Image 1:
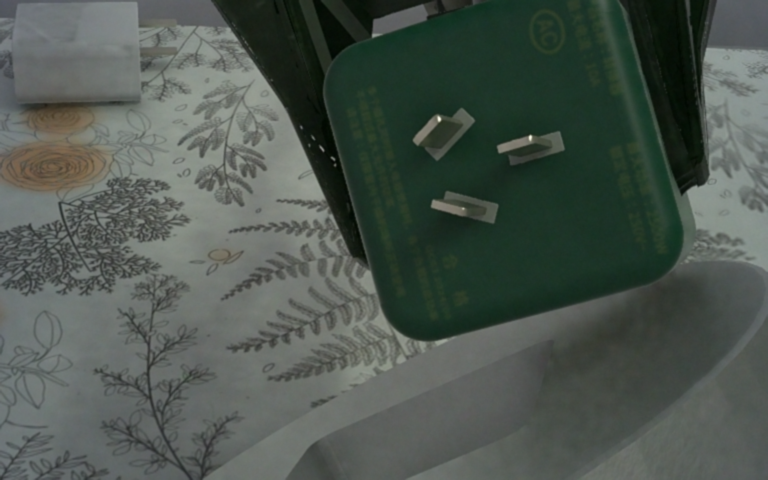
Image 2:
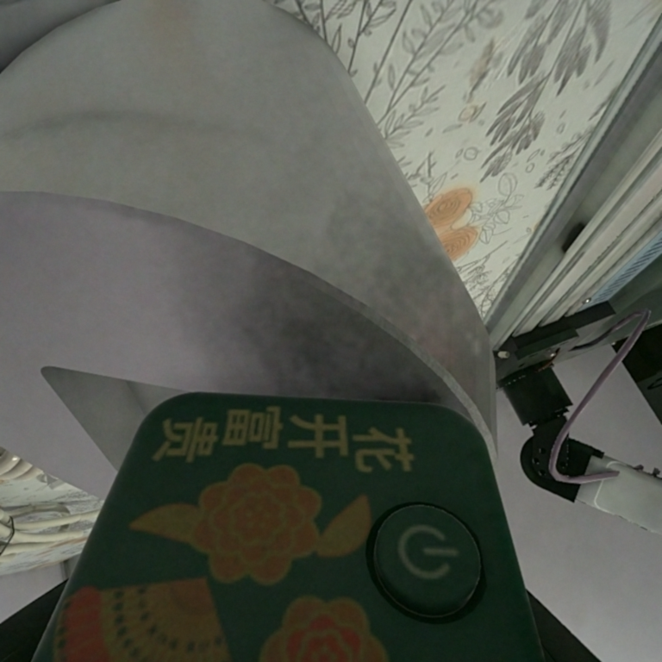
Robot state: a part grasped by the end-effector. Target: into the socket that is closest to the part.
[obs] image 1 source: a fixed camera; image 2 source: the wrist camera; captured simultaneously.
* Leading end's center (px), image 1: (558, 304)
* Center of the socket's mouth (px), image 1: (406, 435)
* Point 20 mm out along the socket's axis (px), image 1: (360, 344)
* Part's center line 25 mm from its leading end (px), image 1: (525, 183)
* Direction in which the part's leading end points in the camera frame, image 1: [0.26, 0.96, -0.04]
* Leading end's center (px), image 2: (314, 480)
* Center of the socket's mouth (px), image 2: (189, 450)
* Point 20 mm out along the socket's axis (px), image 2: (155, 529)
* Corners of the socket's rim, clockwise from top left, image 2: (31, 362), (295, 410), (304, 515), (120, 476)
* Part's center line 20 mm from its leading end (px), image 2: (306, 579)
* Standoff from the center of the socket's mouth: 8.2 mm
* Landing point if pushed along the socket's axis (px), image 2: (322, 445)
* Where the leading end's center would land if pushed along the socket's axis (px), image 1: (576, 341)

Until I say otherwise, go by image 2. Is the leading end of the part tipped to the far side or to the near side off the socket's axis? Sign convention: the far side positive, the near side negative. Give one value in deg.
12

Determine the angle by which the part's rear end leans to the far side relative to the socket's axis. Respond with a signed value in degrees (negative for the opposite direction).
-12

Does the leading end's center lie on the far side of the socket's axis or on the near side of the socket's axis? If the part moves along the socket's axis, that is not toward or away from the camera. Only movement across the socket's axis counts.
Near side

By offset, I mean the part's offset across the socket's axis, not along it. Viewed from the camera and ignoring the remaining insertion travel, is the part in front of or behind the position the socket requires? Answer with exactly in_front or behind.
in_front

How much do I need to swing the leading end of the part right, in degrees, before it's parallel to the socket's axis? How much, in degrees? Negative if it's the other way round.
6

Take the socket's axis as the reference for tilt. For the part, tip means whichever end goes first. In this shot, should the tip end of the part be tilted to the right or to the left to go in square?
It should be tilted to the right.
